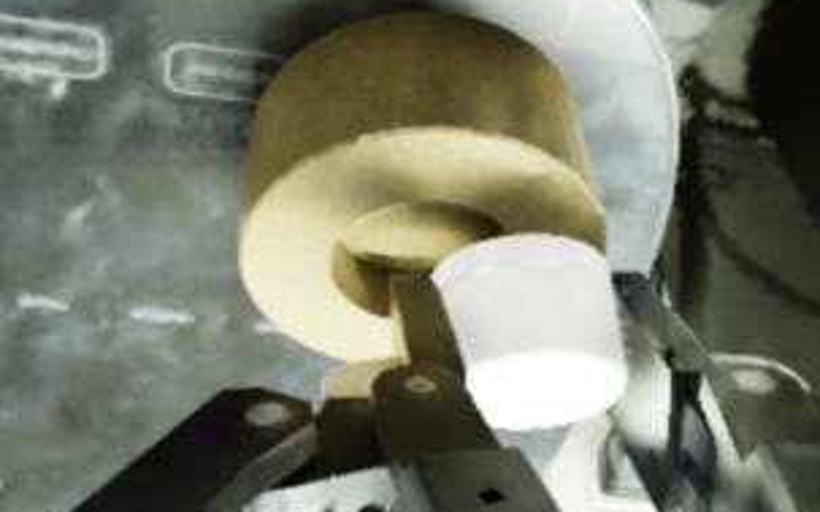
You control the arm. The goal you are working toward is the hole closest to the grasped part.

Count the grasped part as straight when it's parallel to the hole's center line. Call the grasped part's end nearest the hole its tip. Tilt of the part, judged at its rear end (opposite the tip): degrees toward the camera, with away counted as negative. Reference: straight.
-10°
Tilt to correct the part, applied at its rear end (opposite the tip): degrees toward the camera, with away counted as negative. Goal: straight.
10°
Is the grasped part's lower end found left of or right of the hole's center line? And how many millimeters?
15 mm right
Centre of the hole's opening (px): [422, 265]
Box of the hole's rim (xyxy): [329, 200, 515, 322]
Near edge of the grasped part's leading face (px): [515, 234]
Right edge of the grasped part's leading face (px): [608, 272]
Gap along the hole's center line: 4 mm
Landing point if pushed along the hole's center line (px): [514, 260]
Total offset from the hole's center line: 15 mm
